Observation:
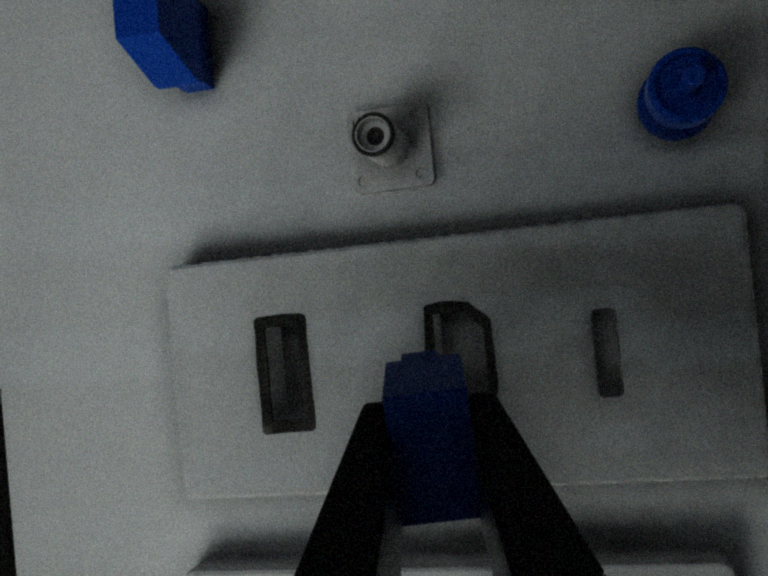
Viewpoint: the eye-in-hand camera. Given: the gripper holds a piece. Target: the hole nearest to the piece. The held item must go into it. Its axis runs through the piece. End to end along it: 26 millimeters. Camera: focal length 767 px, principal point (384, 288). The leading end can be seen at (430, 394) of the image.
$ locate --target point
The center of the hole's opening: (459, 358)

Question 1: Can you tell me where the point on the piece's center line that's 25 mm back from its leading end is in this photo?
(433, 455)
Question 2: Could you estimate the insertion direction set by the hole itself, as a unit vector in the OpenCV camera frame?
[0.22, 0.00, 0.97]
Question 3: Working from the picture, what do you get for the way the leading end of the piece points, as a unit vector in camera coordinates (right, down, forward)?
[0.04, -0.23, 0.97]
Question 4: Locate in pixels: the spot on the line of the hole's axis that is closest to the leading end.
(450, 365)
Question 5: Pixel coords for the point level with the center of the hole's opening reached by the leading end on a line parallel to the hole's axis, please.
(440, 385)
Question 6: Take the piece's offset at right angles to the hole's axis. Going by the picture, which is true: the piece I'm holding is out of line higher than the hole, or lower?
lower
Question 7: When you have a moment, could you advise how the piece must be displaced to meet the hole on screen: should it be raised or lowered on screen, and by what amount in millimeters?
Raised, 5.4 mm
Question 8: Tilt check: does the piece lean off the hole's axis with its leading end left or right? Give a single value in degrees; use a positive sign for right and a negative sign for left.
-10
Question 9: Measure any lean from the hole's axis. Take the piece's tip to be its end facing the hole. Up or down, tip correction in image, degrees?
Down 13°
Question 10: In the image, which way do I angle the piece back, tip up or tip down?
Tip down
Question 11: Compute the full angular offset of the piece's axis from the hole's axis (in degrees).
17 degrees
